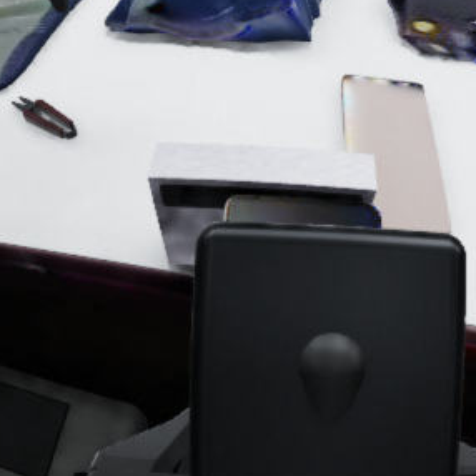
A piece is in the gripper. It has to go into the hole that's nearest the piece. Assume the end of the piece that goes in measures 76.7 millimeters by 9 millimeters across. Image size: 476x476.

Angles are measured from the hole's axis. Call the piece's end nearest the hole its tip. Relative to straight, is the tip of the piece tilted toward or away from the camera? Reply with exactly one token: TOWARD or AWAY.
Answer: TOWARD
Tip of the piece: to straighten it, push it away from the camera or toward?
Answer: Away
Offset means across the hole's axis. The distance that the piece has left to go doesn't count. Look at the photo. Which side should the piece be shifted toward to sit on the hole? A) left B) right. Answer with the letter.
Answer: A
